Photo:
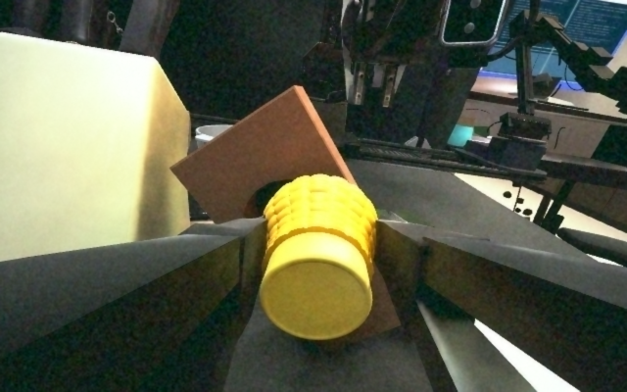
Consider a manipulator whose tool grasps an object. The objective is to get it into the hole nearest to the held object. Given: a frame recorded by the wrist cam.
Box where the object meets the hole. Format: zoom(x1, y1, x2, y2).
zoom(230, 90, 530, 390)
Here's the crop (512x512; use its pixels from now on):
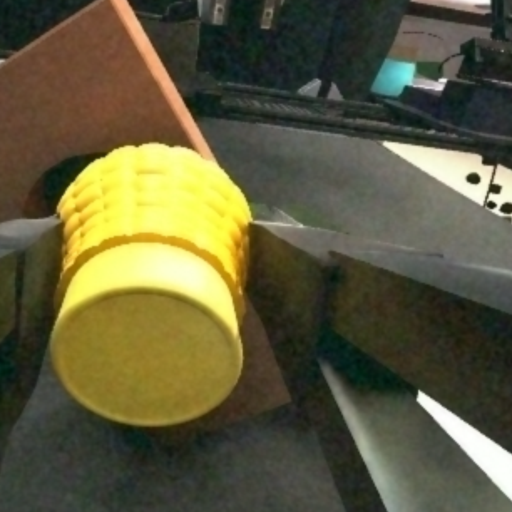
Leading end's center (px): (153, 227)
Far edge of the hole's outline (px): (95, 296)
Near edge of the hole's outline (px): (113, 153)
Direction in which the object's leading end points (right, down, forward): [0.06, -0.40, 0.91]
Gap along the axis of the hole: 14 mm
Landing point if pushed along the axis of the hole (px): (154, 199)
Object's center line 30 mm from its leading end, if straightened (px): (150, 327)

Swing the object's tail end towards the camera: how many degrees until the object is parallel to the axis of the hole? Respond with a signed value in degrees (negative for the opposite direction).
1.0

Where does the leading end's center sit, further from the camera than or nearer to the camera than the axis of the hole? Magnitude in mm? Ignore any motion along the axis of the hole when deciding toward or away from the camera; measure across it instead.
Nearer, 11 mm

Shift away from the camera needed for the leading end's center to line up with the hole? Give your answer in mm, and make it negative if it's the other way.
11
